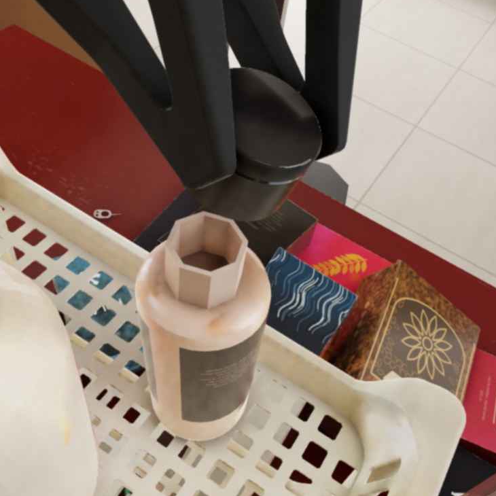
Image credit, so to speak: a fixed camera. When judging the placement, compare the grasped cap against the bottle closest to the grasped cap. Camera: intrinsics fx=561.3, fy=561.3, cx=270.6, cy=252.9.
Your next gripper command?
Swing the grasped cap's back end 16 degrees left and 4 degrees away from the camera, pivoting on its lower end. Move the grasped cap 4.0 mm left and 1.8 mm away from the camera. Then slide it straight on.
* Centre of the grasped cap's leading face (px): (232, 171)
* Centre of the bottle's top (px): (207, 242)
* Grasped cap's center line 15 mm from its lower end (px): (259, 126)
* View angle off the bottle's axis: 38 degrees
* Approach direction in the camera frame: [-0.15, 0.60, 0.78]
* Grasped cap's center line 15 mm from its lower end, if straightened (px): (239, 117)
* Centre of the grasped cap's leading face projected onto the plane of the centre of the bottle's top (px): (221, 249)
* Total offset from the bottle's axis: 4.4 mm
